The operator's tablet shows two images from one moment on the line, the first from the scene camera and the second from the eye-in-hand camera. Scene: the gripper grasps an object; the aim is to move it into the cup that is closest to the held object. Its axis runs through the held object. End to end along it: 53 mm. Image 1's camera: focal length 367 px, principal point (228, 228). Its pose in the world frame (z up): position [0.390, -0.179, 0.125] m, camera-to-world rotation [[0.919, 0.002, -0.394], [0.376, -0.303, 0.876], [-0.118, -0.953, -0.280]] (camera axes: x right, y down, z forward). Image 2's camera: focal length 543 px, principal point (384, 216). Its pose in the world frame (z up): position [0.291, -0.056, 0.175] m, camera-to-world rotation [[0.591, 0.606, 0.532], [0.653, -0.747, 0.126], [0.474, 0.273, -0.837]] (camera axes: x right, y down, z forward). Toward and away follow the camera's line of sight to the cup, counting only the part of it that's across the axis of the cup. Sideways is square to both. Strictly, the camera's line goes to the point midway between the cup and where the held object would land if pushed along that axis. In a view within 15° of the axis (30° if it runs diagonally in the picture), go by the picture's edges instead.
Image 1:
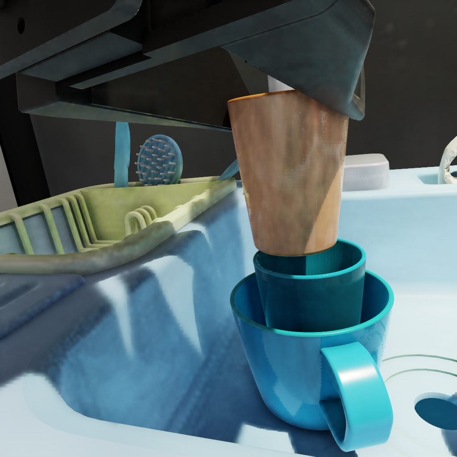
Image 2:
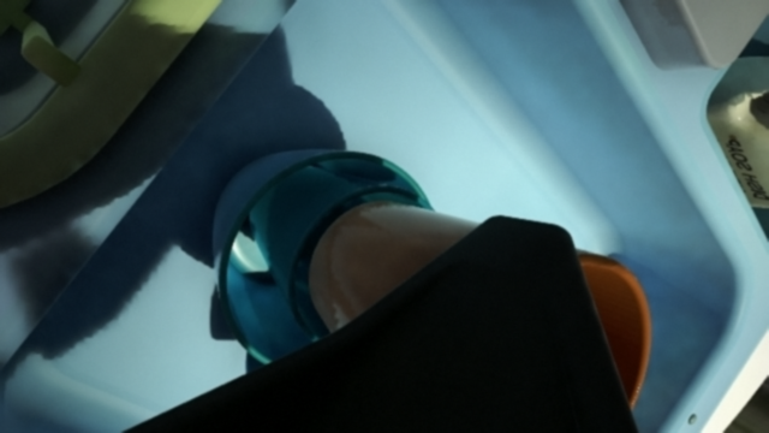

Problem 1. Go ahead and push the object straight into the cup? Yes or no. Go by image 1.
No. Shift the object 0.004 m to the right. Then slide it straight in.
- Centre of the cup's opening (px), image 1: (307, 253)
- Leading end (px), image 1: (294, 243)
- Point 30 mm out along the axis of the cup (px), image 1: (302, 173)
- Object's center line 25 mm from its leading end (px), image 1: (291, 177)
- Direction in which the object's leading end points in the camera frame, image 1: [0.10, 0.96, 0.26]
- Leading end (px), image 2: (371, 266)
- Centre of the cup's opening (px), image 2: (375, 274)
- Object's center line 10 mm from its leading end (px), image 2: (395, 283)
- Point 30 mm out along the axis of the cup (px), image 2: (451, 334)
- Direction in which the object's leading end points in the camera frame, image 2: [-0.50, -0.26, 0.83]
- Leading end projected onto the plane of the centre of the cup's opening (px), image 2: (364, 260)
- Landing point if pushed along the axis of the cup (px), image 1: (295, 253)
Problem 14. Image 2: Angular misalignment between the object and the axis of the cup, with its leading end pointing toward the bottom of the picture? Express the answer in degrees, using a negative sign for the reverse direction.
+1
